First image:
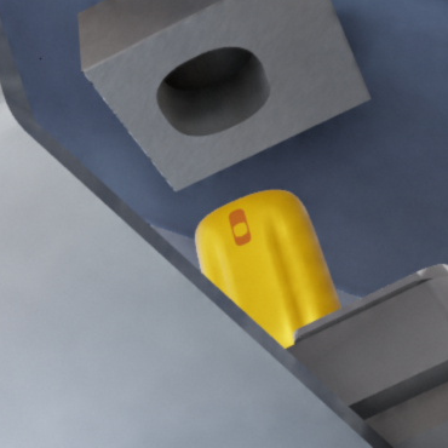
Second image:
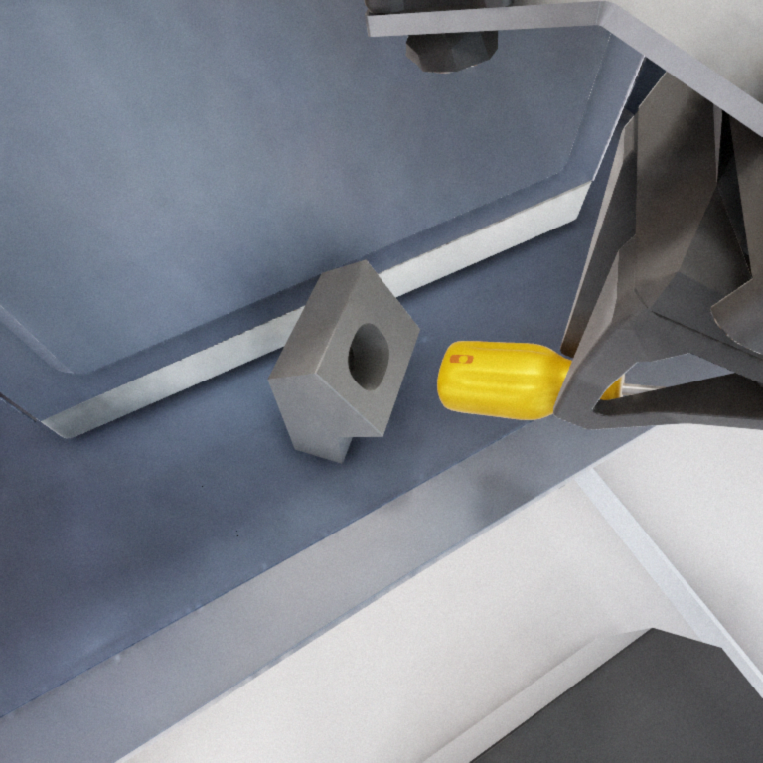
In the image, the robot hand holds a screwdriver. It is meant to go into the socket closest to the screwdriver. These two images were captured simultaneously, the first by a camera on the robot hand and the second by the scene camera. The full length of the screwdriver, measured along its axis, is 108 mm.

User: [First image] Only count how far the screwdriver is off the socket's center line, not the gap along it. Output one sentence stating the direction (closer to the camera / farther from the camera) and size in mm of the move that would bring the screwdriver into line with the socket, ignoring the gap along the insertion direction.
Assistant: Move it 14.0 mm closer to the camera.

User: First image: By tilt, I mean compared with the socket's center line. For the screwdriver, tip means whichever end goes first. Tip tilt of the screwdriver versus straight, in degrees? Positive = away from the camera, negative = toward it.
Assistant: -13°
